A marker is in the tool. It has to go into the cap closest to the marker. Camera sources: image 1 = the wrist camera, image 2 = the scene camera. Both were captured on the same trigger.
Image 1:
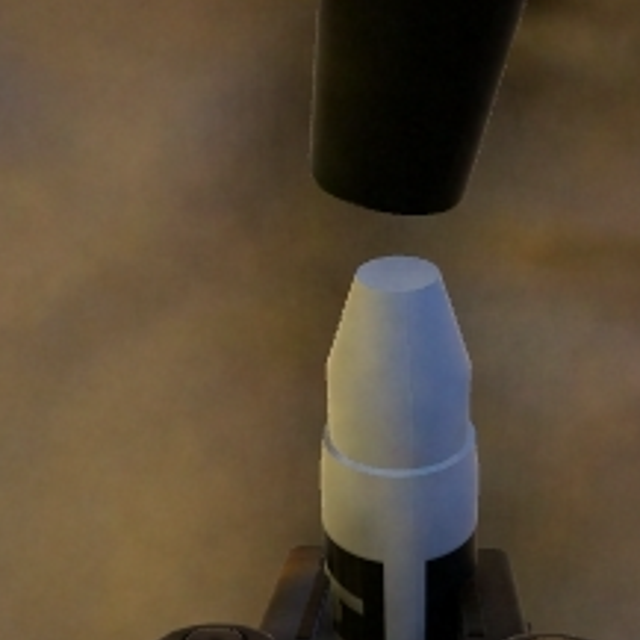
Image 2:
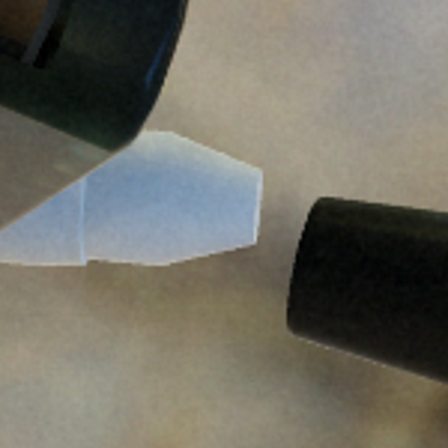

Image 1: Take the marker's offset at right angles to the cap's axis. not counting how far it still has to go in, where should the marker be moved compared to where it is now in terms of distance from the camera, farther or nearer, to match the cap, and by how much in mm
farther, 9.8 mm
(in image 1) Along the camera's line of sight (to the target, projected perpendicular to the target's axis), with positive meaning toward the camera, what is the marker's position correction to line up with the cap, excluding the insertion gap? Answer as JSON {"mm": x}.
{"mm": -9.8}
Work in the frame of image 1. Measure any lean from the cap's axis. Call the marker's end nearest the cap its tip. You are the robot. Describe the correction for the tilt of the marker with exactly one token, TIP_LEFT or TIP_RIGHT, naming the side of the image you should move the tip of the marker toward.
TIP_RIGHT
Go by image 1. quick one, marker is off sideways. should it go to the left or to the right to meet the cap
to the left
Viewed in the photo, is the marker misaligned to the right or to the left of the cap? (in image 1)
Right
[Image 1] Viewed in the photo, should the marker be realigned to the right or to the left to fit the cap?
Left
